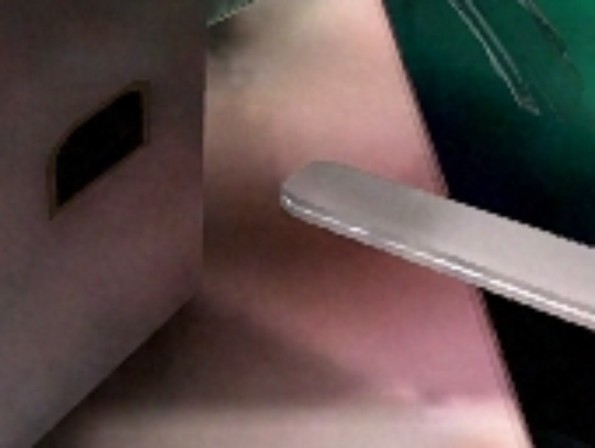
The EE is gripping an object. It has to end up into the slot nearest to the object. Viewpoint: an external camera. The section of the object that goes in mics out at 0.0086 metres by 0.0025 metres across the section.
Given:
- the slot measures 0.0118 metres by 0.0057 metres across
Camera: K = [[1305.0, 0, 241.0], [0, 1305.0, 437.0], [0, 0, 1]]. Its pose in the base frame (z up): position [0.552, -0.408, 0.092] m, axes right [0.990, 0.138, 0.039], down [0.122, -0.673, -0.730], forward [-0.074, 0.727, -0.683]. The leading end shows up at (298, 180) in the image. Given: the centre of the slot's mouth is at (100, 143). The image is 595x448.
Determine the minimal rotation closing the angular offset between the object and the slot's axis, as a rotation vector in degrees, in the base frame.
[1, 1, 0]
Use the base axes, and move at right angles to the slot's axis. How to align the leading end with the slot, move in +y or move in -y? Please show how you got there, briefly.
Move down in the image ≈ 2.6 mm, along [-0.23, -0.53, -0.81]
Move away from the camera ≈ -10.5 mm, along [0.32, 0.75, -0.58]
y: 2.6 × -0.53 + -10.5 × 0.75 = -9.3 mm
Answer: -y
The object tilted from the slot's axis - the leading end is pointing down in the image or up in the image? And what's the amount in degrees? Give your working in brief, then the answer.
Leading end at (298, 180)
20 mm back along its center line: (522, 254)
If it were straight, that would be at (521, 259)
The difference has a component of 4.9 px up in the image
At about 13.12 px/mm, that's 4.9 / 13.12 = 0.4 mm
Its rear end leans asin(0.4 / 20) = 1° that way, so its leading end points down in the image
Answer: down, 1°
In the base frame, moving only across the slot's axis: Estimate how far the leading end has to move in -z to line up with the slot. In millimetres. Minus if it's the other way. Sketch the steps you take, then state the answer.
Move down in the image ≈ 2.6 mm, along [-0.23, -0.53, -0.81]
Move away from the camera ≈ -10.5 mm, along [0.32, 0.75, -0.58]
z: 2.6 × -0.81 + -10.5 × -0.58 = 4.0 mm
Answer: -4.0
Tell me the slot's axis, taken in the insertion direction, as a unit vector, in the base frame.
[-0.92, 0.39, 0.00]
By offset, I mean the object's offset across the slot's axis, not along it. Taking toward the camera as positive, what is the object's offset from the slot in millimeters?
-10.5 mm
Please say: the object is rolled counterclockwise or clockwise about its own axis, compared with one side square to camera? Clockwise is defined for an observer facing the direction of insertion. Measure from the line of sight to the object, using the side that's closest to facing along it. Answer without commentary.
counterclockwise
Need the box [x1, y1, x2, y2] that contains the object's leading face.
[275, 157, 319, 207]
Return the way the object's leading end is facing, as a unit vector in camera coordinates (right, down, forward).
[-0.85, -0.36, 0.38]
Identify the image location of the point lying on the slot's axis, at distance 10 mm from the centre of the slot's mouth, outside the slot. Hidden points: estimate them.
(206, 182)
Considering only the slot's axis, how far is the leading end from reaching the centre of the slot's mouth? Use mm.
12.8 mm
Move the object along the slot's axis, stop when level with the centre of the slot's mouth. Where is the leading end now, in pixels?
(169, 135)
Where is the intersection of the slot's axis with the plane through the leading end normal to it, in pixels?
(237, 193)
